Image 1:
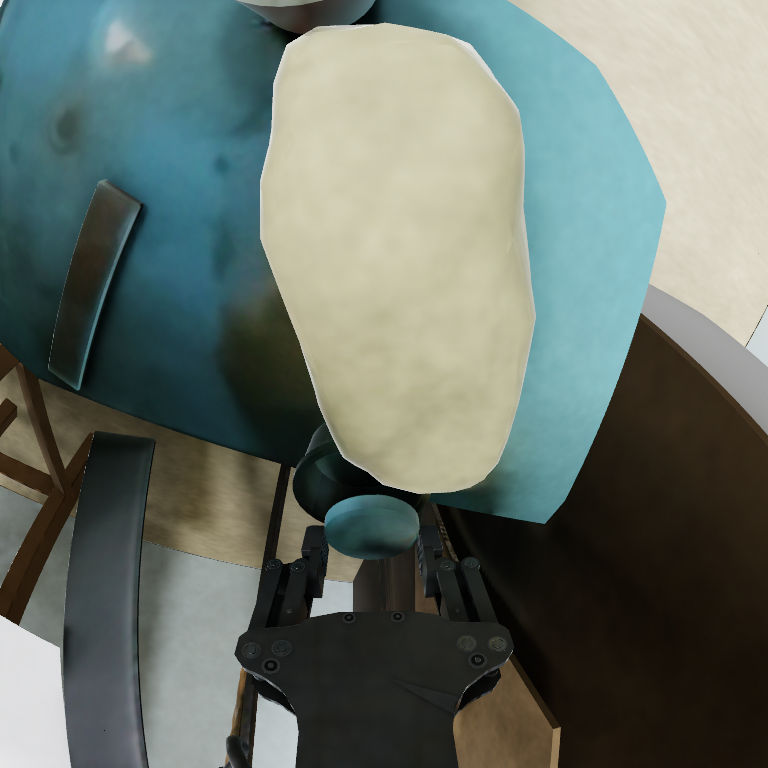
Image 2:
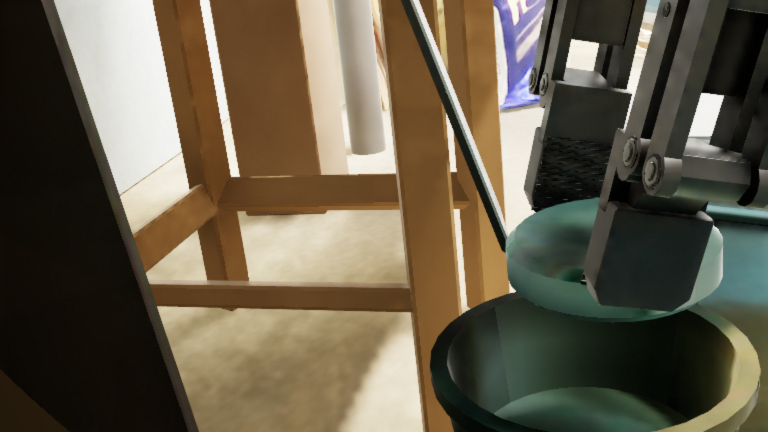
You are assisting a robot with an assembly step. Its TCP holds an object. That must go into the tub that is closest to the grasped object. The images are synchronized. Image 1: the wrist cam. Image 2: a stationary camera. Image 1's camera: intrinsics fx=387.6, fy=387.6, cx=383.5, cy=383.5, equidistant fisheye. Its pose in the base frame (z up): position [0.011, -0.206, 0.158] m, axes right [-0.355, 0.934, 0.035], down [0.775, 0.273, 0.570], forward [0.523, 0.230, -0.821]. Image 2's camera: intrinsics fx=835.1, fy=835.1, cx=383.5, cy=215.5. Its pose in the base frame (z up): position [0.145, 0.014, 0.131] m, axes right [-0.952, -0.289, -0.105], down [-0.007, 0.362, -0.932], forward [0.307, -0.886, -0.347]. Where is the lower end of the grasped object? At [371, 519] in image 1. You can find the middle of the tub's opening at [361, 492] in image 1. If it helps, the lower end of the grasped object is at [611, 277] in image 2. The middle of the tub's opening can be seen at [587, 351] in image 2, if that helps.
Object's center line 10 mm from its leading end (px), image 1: [372, 537]
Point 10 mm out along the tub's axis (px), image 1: [361, 508]
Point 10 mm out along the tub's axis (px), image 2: [586, 312]
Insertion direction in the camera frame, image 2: [0.10, 0.93, 0.35]
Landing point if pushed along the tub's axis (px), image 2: [612, 360]
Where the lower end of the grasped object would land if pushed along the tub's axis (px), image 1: [371, 487]
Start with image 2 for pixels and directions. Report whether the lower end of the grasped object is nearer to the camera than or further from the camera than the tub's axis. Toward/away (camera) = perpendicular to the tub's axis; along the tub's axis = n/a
Nearer
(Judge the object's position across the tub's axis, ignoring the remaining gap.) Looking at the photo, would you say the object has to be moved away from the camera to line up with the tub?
Yes
